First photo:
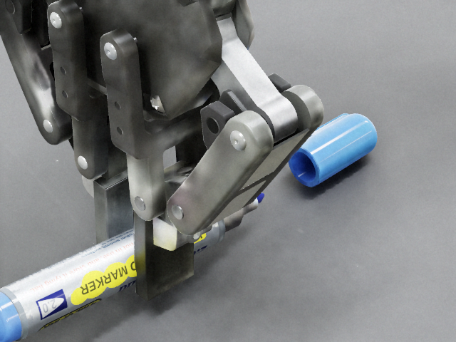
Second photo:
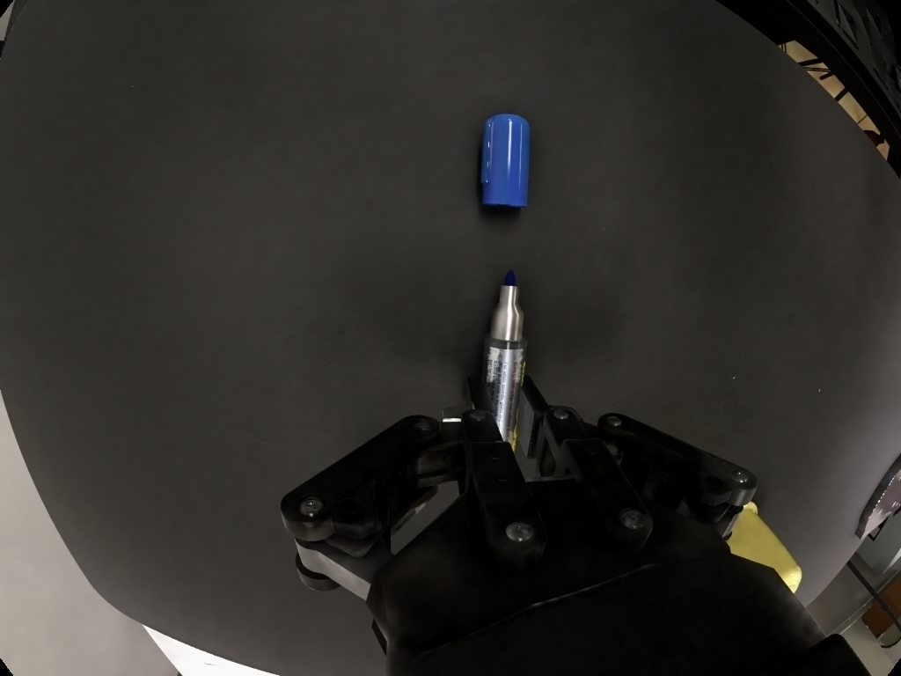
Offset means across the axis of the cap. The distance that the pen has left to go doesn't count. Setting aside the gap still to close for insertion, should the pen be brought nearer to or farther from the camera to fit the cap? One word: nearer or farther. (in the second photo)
farther
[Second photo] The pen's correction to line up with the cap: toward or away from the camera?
Away
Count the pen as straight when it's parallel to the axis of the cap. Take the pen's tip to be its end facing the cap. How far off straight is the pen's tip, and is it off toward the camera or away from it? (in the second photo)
6°, away from the camera
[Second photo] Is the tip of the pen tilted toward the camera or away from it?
away
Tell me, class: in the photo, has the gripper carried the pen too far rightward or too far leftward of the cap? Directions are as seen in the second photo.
It has carried it too far rightward.
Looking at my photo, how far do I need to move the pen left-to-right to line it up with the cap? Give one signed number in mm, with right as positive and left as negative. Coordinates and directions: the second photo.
-4.2 mm
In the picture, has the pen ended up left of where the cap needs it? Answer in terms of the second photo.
No
